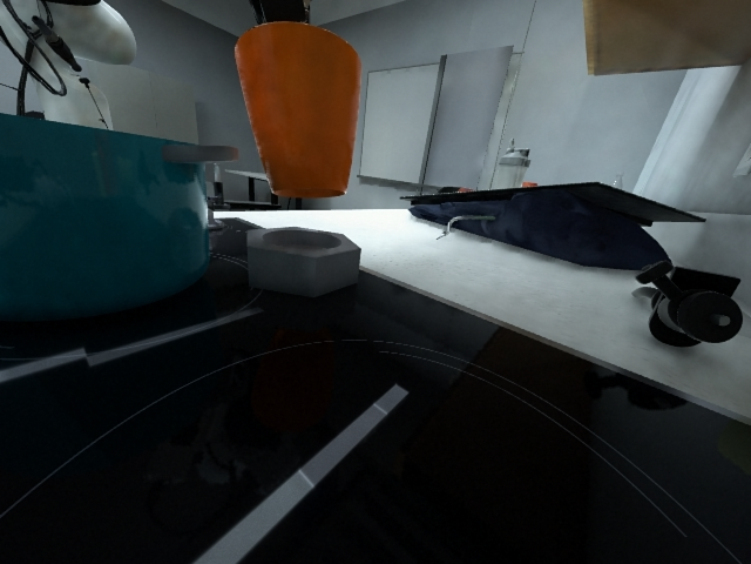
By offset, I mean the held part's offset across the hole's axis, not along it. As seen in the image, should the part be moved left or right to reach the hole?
Left
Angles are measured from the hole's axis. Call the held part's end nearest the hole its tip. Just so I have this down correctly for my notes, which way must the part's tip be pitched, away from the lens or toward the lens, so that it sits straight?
Away
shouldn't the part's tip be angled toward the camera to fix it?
no
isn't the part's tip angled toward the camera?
yes
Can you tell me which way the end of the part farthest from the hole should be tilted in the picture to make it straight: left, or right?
Right
